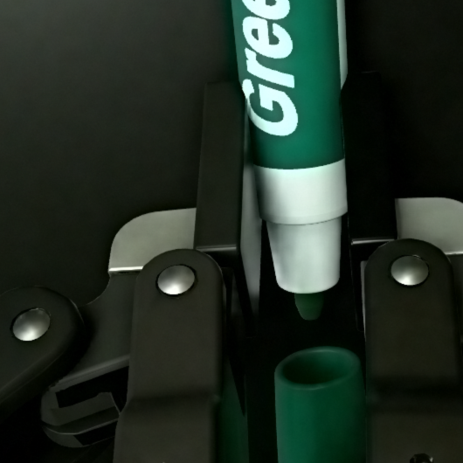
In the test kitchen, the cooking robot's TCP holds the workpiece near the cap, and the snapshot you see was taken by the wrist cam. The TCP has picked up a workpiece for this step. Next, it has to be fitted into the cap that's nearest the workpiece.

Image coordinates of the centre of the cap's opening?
[317, 366]

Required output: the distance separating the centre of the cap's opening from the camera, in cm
18.2 cm

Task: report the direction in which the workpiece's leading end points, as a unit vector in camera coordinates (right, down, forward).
[0.07, 0.93, 0.37]

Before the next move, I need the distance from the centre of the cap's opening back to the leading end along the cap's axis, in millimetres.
11.7 mm

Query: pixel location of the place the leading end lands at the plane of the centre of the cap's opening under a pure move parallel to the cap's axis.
[319, 374]

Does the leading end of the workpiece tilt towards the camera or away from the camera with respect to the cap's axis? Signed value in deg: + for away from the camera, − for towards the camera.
+1.0

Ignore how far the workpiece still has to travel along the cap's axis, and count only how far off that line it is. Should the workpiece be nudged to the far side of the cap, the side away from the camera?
Yes
